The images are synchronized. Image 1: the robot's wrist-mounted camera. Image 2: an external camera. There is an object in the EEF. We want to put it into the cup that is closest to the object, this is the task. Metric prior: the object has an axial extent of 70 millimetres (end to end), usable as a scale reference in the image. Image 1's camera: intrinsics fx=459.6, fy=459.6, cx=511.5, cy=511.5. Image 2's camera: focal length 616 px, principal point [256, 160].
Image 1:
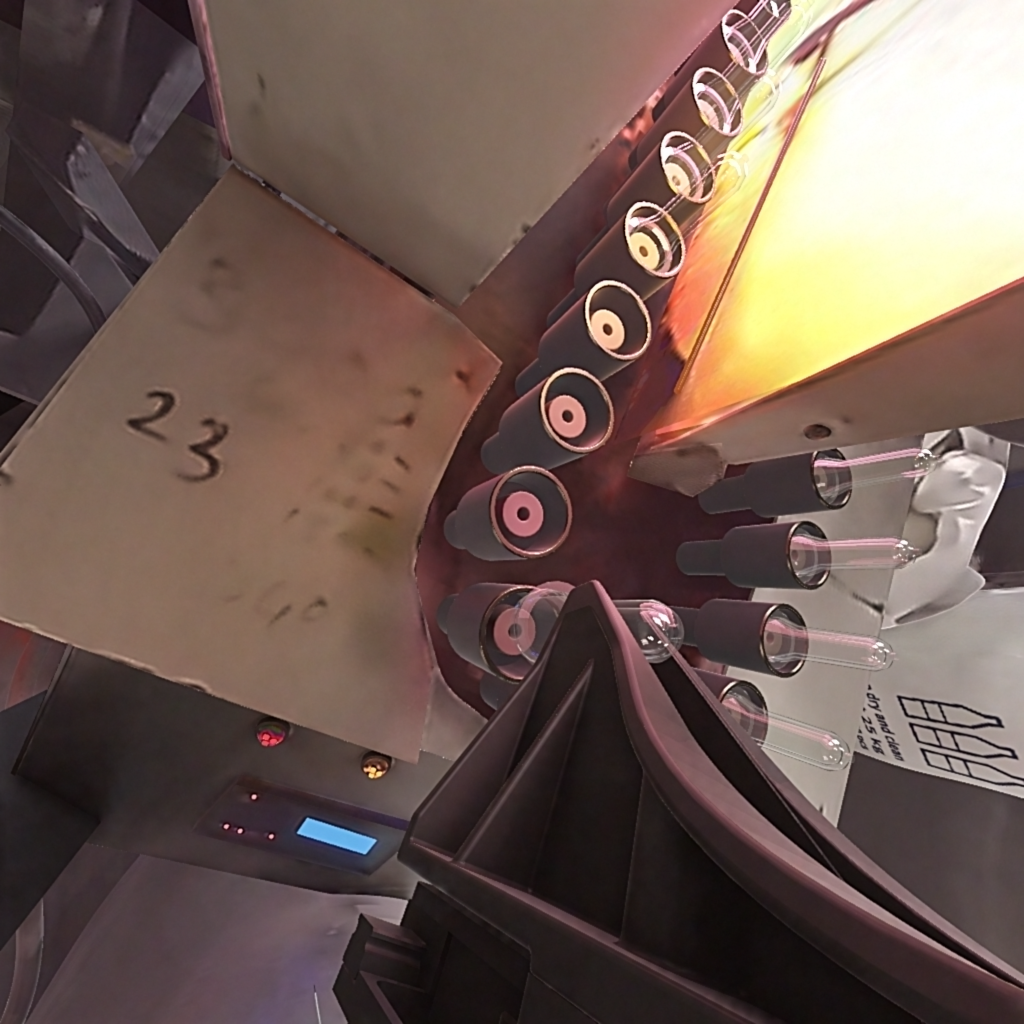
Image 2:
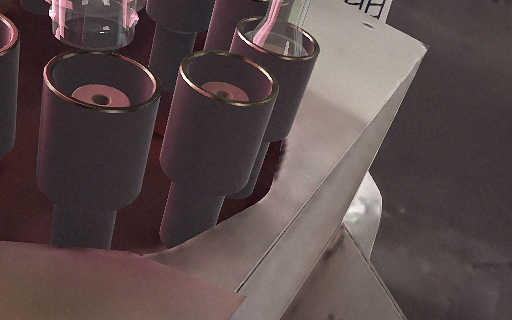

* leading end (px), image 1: [539, 626]
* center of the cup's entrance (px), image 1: [524, 634]
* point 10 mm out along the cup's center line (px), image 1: [536, 637]
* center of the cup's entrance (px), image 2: [104, 77]
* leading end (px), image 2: [94, 31]
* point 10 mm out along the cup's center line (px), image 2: [108, 51]
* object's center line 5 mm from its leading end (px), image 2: [94, 17]
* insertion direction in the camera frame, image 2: [-0.27, 0.77, 0.58]
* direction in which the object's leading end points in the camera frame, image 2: [-0.18, 0.79, 0.58]
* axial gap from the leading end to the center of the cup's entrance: 16.6 mm
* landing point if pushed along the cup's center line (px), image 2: [88, 76]
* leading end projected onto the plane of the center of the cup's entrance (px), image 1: [520, 621]

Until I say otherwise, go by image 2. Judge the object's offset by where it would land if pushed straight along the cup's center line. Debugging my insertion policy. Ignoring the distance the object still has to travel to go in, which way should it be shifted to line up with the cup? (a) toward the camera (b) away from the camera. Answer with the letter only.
b

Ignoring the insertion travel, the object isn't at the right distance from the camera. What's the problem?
It's too close to the camera.

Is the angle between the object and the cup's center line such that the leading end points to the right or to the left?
right

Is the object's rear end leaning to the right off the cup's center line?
no

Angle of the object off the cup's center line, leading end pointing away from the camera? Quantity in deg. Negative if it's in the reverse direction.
-1

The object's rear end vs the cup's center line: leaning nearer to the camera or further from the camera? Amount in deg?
further, 1°
